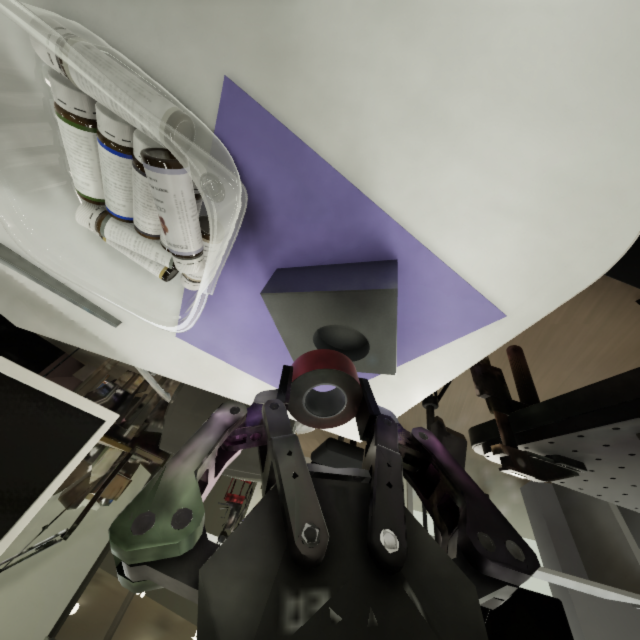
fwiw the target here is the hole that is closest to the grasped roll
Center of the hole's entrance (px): (340, 344)
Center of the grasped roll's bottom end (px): (322, 377)
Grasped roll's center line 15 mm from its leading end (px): (323, 391)
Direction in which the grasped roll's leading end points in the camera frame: [-0.04, -0.40, 0.92]
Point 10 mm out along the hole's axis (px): (338, 353)
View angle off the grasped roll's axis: 38.2°
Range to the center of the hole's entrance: 20.9 cm
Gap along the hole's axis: 43 mm
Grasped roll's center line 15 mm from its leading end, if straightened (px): (318, 396)
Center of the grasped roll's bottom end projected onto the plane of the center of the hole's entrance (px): (333, 335)
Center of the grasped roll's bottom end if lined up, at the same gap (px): (331, 386)
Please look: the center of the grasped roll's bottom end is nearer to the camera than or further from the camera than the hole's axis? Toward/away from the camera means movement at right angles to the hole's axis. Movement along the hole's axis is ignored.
Nearer
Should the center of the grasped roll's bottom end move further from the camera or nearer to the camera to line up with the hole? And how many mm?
Further, 10 mm
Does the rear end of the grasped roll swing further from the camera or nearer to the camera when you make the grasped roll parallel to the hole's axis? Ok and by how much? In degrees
Further, 23.9°
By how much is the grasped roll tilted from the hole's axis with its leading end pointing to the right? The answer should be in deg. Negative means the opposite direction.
-12.4
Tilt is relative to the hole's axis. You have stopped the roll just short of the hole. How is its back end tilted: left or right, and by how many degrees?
Right, 12.4°
